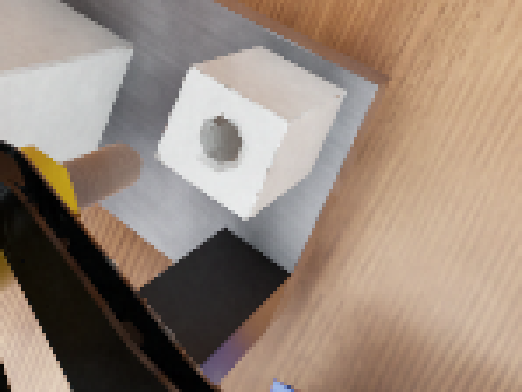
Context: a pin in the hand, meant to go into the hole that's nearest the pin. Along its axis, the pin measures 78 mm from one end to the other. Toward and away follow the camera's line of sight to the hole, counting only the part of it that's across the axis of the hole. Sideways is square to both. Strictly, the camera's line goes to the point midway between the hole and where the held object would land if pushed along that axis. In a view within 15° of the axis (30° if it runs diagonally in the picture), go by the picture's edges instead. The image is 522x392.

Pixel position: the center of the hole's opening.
(217, 140)
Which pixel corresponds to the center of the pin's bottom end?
(132, 160)
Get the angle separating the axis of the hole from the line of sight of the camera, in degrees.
29
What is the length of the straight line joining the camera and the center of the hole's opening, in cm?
16.9 cm
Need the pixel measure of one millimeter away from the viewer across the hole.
4.1
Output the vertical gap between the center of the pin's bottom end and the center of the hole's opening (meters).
0.0282
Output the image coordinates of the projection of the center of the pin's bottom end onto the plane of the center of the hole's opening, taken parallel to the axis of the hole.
(199, 130)
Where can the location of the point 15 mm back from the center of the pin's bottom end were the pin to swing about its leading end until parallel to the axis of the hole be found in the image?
(87, 180)
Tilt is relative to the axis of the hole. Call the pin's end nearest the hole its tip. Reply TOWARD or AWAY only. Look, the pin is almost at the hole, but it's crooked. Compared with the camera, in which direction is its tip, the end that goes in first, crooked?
AWAY
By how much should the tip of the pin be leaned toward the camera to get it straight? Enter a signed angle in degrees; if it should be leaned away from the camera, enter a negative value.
8°
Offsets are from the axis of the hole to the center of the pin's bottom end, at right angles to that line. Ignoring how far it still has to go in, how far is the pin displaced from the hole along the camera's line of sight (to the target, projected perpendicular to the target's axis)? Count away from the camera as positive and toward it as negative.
+2.8 mm
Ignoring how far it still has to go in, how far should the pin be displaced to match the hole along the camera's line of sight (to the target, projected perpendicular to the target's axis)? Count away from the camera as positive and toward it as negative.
-2.8 mm
